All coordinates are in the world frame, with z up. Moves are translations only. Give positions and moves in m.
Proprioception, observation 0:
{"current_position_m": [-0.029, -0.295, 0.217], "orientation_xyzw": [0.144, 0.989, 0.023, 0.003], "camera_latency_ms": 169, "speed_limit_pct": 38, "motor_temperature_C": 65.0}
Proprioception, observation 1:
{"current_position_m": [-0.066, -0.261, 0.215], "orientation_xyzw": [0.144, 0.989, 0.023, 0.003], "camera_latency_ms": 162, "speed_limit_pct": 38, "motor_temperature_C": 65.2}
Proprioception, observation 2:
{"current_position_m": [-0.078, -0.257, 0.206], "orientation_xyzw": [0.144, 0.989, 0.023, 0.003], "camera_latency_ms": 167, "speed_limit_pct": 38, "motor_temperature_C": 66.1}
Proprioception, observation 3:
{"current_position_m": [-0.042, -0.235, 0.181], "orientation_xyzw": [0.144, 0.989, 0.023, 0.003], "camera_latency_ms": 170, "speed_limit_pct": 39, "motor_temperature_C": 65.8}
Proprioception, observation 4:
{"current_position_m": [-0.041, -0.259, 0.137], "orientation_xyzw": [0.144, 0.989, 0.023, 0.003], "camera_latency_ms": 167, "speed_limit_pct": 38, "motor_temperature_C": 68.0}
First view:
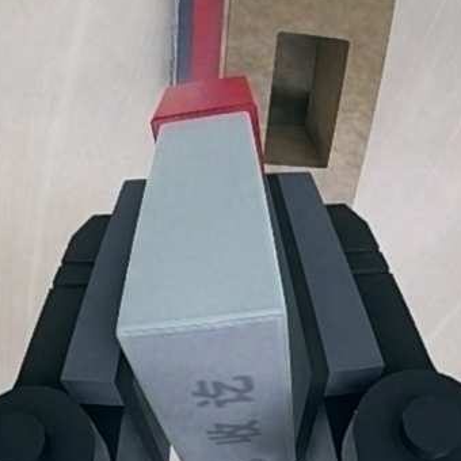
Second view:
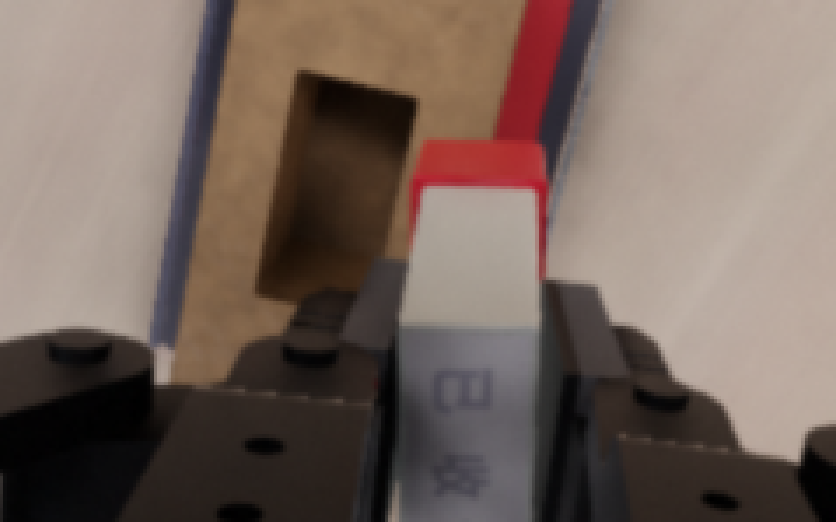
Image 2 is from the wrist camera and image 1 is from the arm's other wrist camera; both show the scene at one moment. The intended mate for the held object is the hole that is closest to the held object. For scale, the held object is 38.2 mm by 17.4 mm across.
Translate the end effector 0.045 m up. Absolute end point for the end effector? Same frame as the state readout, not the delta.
[-0.041, -0.259, 0.182]

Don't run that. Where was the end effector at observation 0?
[-0.029, -0.295, 0.217]
